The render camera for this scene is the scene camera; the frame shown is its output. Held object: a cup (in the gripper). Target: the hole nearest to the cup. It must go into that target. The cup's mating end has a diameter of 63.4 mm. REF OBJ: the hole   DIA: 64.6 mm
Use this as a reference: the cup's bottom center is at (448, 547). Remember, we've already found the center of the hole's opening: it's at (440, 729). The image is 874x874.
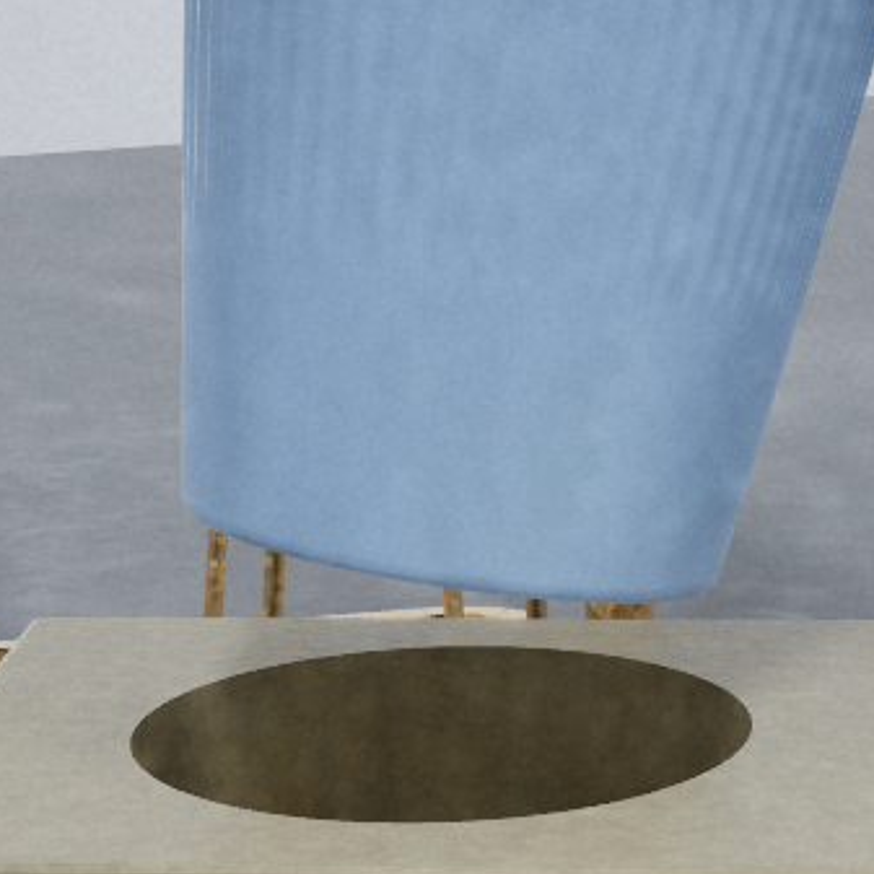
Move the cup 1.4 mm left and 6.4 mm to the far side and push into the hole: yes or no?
No. That move goes the wrong way. Swing the cup's top 10° left and 6° to the near side, pivoting on its bottom. Move the cup 1.4 mm left and 6.4 mm to the near side. Then push it straight in.
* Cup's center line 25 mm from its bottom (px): (484, 309)
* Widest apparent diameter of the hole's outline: 621 px
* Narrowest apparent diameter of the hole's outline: 175 px
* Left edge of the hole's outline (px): (130, 740)
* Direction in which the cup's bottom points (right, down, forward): [-0.15, 0.97, 0.20]
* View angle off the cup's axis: 81°
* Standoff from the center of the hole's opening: 17.9 mm
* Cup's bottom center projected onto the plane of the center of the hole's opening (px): (454, 712)
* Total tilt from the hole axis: 12°
